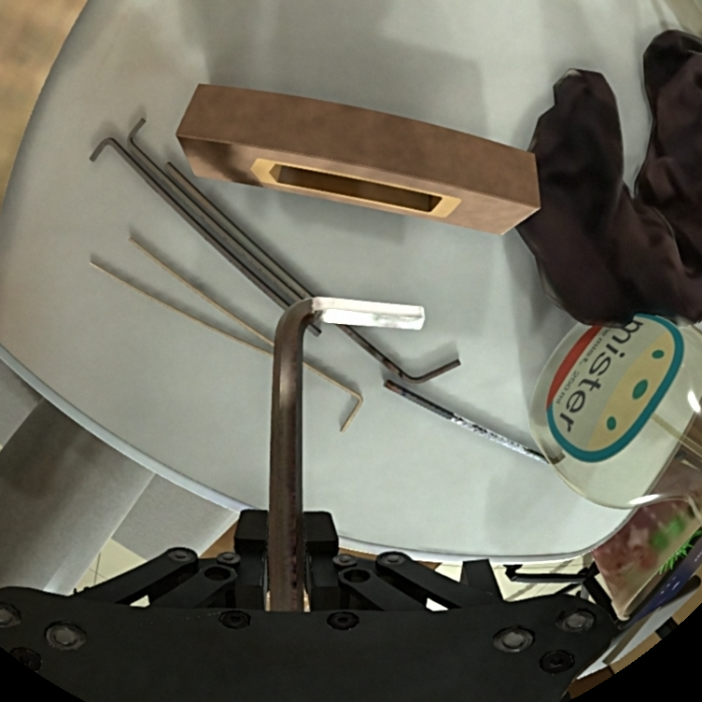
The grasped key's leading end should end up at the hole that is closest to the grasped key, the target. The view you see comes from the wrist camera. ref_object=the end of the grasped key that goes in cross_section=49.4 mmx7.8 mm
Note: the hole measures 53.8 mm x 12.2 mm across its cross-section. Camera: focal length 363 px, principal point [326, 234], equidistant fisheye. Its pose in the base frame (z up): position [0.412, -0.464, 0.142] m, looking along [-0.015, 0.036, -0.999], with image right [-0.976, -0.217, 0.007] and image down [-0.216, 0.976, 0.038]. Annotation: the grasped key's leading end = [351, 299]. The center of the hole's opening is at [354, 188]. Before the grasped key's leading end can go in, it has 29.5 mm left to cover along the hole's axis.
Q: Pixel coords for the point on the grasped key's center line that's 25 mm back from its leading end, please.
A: [355, 369]

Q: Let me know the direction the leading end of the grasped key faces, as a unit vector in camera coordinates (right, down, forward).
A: [-0.02, -0.77, 0.63]

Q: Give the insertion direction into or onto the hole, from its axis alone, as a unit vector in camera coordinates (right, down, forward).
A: [0.17, -0.92, 0.35]

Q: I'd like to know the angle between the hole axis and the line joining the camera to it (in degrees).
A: 62°

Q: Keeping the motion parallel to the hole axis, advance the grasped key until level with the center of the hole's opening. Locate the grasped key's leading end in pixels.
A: [363, 220]

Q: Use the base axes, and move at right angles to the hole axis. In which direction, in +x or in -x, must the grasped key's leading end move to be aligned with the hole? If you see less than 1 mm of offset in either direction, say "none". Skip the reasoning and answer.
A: +x

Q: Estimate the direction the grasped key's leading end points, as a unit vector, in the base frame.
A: [0.17, -0.73, -0.66]

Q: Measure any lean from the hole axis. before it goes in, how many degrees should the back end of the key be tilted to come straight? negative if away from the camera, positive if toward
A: -19°

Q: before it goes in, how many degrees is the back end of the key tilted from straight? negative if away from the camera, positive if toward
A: +19°

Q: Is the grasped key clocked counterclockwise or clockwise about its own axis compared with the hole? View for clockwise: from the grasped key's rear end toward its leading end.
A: clockwise

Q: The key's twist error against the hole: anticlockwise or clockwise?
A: The twist error is clockwise.

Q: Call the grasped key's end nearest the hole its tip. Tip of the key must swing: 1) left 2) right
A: 2

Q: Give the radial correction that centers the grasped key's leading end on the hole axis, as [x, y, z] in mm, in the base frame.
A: [7.0, -8.4, 21.0]

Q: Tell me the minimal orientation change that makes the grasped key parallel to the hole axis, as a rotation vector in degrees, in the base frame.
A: [-20, 3, -8]

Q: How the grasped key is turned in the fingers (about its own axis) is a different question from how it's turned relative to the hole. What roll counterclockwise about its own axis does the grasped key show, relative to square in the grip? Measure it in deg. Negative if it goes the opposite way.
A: -3

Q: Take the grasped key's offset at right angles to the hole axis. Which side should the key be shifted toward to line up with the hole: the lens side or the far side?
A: the lens side

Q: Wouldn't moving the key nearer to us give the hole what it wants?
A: Yes

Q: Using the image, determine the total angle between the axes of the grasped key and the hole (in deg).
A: 21°
